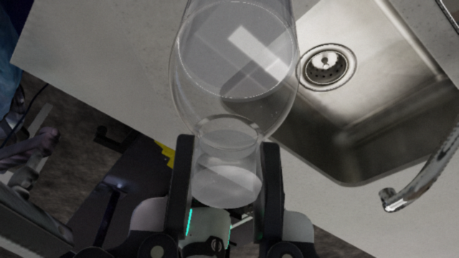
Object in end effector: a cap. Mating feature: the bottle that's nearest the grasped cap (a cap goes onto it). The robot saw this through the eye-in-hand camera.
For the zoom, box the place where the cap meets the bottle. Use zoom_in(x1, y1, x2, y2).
zoom_in(180, 90, 310, 220)
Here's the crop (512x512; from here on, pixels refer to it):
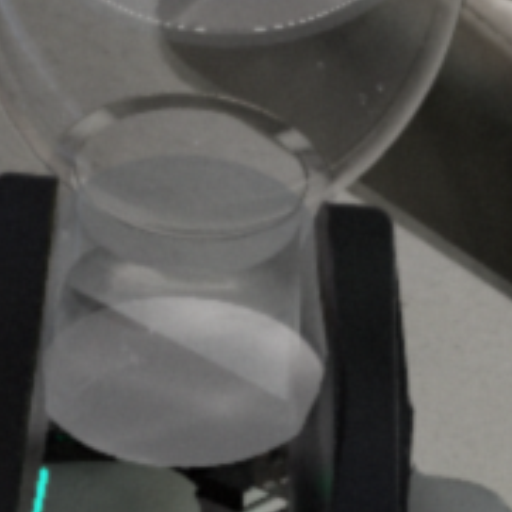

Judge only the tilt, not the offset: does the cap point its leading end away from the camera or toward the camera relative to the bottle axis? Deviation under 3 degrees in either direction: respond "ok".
away

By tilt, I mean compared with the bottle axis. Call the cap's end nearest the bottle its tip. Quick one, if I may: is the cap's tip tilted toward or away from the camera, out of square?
Away

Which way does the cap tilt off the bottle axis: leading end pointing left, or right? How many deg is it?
left, 3 degrees

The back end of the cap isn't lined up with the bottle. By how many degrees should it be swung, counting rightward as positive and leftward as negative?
-3°

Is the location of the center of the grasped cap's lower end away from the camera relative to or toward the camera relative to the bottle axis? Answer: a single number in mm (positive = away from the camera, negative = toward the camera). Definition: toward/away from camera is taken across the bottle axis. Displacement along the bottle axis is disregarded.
-0.8
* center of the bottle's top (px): (187, 207)
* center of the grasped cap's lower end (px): (184, 252)
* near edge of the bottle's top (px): (197, 105)
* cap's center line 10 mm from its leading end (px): (182, 326)
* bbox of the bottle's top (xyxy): [41, 105, 335, 292]
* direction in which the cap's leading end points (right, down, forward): [0.01, -0.69, 0.72]
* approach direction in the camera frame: [0.07, -0.74, 0.67]
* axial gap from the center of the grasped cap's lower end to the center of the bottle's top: 6.9 mm
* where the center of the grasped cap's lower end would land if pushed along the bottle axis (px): (189, 203)
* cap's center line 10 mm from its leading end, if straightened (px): (177, 330)
